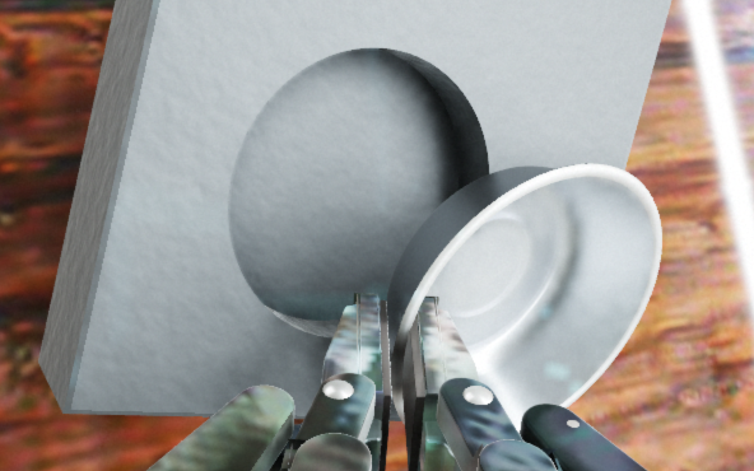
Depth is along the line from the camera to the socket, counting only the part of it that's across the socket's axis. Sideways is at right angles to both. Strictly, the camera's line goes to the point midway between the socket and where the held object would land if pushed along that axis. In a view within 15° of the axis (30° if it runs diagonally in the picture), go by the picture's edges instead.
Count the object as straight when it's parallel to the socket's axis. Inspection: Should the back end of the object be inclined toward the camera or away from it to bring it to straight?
The back end should be inclined 9° toward the camera.

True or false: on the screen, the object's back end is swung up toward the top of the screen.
False

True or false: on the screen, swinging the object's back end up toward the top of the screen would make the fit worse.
False

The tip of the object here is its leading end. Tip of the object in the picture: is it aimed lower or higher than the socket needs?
higher

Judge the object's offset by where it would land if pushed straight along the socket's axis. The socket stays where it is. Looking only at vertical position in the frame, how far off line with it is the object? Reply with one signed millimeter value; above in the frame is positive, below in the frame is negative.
-4.4 mm

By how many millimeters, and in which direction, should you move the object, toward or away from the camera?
32.9 mm toward the camera

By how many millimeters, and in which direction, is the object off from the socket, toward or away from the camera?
32.9 mm away from the camera
